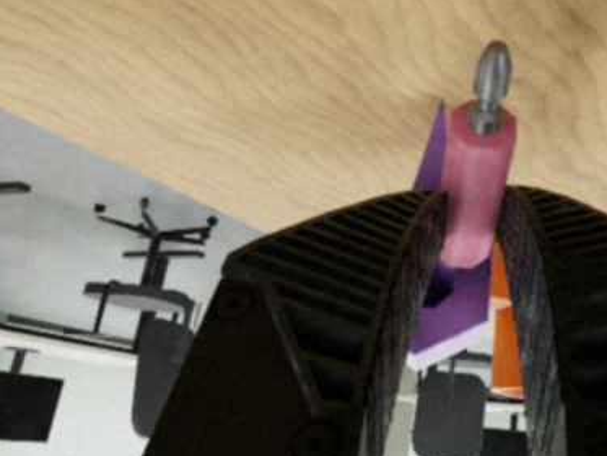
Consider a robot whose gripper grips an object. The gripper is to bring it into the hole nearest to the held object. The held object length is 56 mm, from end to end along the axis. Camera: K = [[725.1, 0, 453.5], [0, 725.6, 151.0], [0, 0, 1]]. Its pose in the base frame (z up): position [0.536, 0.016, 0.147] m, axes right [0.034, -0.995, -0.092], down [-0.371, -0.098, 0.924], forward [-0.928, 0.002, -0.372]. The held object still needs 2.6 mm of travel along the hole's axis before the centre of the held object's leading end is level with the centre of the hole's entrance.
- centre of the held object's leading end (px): (461,244)
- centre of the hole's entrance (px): (423,274)
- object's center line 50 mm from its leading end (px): (493,73)
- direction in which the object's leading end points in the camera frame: [-0.10, 0.66, 0.75]
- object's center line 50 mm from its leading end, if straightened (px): (475,161)
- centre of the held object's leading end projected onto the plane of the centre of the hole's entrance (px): (460,247)

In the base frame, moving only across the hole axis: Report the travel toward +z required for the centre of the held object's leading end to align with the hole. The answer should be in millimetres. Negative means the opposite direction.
+6.7

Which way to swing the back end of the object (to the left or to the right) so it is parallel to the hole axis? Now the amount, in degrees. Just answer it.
left, 4°

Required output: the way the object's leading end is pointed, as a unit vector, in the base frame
[-0.94, 0.03, 0.34]

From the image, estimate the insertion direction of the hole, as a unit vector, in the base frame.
[-1.00, 0.00, 0.00]

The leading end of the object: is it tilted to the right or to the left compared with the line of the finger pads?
left

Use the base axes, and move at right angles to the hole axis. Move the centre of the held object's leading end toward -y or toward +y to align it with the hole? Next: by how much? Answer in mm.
+y, 7.5 mm

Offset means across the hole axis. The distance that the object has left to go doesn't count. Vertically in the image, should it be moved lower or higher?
Lower

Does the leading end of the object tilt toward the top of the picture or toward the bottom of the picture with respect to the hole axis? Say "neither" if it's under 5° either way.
down

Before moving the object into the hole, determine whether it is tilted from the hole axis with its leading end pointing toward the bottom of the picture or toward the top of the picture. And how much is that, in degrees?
down, 20°
